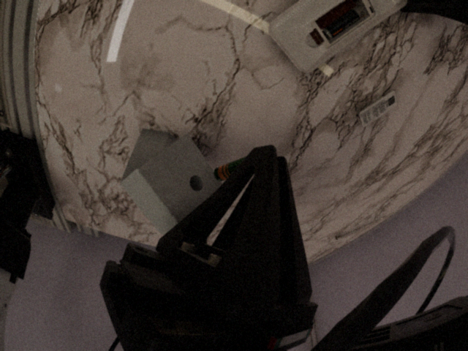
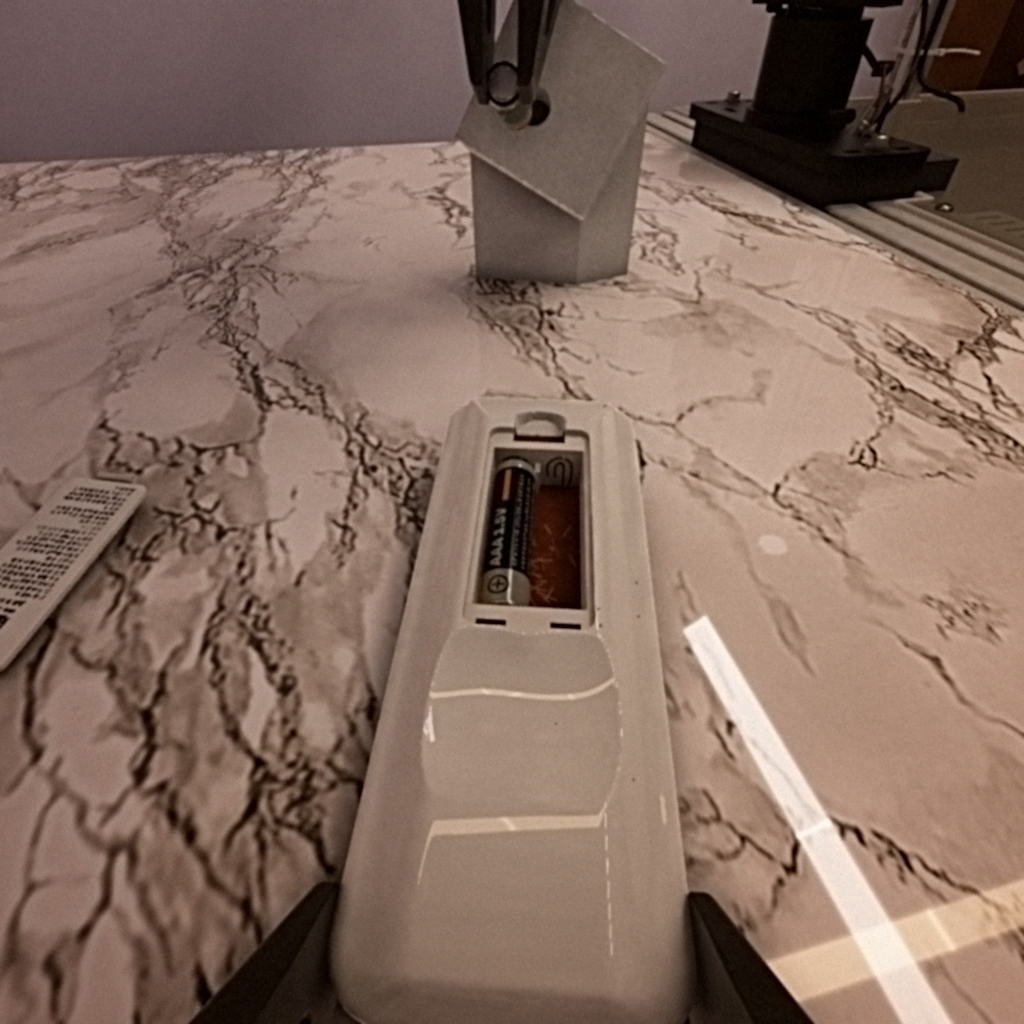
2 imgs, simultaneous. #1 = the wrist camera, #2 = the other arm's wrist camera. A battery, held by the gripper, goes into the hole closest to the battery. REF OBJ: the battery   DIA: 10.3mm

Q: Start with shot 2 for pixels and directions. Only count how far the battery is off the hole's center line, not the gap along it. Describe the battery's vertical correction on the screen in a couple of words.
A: Move it up
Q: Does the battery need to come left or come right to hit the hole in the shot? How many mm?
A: Right, 4.8 mm
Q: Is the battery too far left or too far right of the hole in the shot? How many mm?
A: Left, 4.8 mm
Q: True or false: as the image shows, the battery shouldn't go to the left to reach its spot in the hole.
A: True
